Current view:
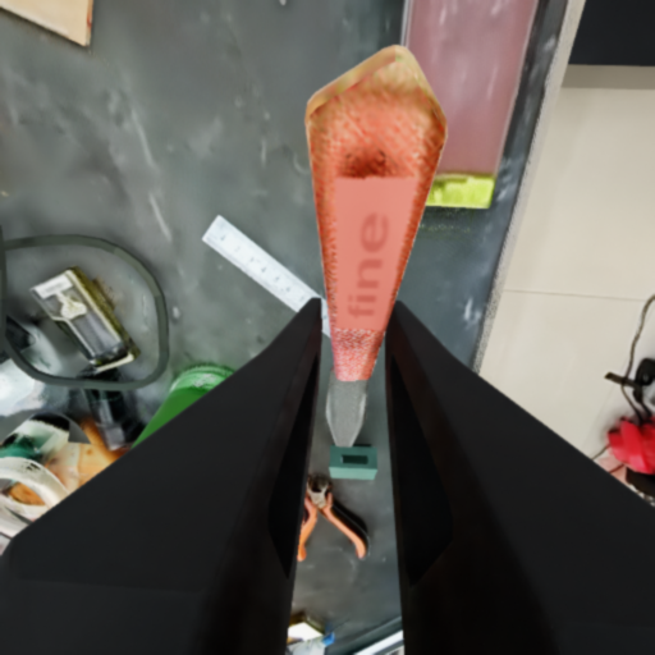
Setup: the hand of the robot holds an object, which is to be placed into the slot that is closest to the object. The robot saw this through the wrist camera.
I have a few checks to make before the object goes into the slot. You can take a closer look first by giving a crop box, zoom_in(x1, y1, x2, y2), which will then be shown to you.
zoom_in(290, 380, 420, 510)
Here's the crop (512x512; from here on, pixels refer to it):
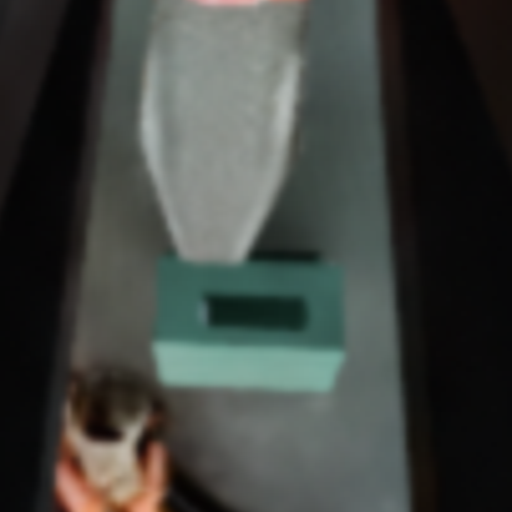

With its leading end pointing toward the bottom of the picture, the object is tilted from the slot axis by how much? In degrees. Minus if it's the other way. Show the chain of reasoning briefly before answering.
Leading end at (211, 257)
50 mm back along its center line: (222, 139)
If it were straight, that would be at (210, 147)
The difference has a component of 7.6 px toward the top of the picture
At about 8.5 px/mm, that's 7.6 / 8.5 = 0.9 mm
Its rear end leans asin(0.9 / 50) = 1° that way, so its leading end points toward the bottom of the picture
Answer: 1

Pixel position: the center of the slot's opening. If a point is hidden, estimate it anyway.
(254, 312)

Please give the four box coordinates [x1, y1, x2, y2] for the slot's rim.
[200, 293, 308, 331]

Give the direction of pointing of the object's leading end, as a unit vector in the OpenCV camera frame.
[0.01, 0.55, 0.83]

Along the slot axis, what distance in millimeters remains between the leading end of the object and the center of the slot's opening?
Unclear when looking along the axis: roughly 23 to 49 mm. A side view would help.

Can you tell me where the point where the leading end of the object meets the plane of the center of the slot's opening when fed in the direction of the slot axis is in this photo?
(211, 317)

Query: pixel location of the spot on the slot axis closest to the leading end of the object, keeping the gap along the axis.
(260, 252)
